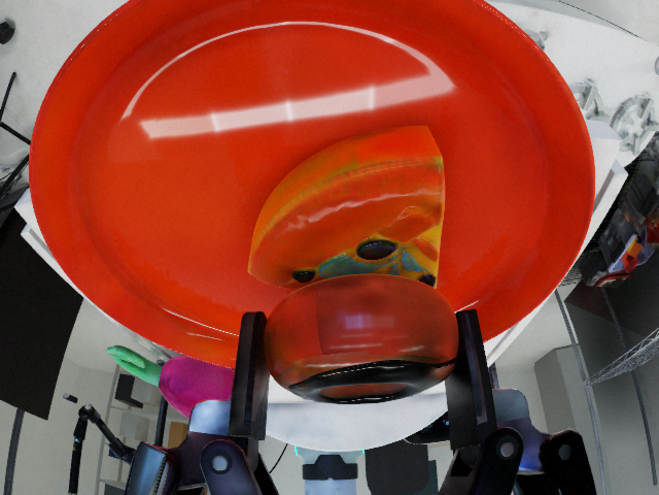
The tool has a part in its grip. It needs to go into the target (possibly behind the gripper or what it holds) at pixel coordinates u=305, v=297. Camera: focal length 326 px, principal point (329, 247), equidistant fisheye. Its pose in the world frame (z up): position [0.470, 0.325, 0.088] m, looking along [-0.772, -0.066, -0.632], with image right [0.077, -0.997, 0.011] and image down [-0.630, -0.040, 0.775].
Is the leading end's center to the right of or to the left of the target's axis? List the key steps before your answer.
Leading end at (358, 314), target at (305, 297)
Gap along the axis ≈ 3.3 mm
Pushed straight in, it lands at (358, 305)
Its miss has a component of 52.6 px right
Scale that way ≈ 3.06 px/mm
Offset = 52.6 / 3.06 = 17.2 mm
Answer: Right
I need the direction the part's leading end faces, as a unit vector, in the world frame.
[0.03, 0.00, -1.00]
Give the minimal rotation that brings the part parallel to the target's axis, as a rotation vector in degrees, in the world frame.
[0, 2, 0]
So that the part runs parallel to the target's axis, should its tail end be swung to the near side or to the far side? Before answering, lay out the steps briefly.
If it were straight, the part would be seen about 63° from end-on
It's seen about 65° from end-on
Its tail end leans 65 - 63 = 2° to the far side, so its leading end points to the near side
Answer: Near side
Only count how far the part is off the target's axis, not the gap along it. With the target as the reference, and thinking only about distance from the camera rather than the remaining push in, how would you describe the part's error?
Further from the camera than the target
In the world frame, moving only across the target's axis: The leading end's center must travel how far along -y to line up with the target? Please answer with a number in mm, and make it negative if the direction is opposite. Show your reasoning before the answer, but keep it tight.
Move right ≈ -17.2 mm, along [0.09, -1.00, 0.00]
Move to the far side ≈ -6.2 mm, along [-1.00, -0.09, 0.00]
y: -17.2 × -1.0 + -6.2 × -0.09 = 17.8 mm
Answer: -17.8
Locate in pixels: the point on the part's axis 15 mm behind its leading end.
(360, 357)
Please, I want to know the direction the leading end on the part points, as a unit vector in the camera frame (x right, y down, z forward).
[0.00, -0.80, 0.61]
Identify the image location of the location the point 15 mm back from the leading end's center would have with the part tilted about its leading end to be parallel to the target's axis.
(361, 357)
